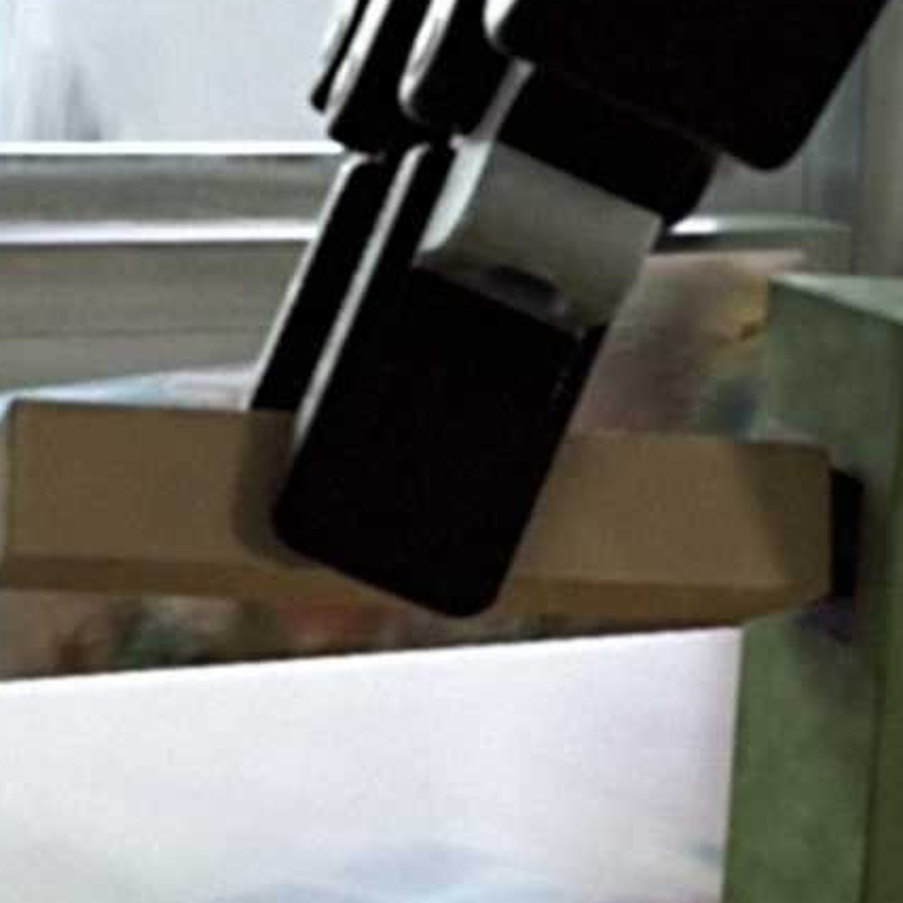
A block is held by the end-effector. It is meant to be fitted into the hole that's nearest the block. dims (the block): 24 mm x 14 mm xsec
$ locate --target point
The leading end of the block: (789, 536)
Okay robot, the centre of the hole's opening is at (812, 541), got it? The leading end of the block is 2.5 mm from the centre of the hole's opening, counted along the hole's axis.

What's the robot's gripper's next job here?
Turn the block 18° clockwise, as seen from its rear end. Then guide it straight in.

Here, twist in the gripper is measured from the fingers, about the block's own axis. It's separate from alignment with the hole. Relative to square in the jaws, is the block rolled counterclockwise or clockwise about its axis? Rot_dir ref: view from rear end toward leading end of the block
counterclockwise

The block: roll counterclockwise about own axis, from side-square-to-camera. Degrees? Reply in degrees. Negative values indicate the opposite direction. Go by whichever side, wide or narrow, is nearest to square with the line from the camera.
9
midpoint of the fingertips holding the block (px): (331, 567)
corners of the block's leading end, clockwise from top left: (749, 482), (832, 443), (832, 594), (749, 623)
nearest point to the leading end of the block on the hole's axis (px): (788, 540)
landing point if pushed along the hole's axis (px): (813, 537)
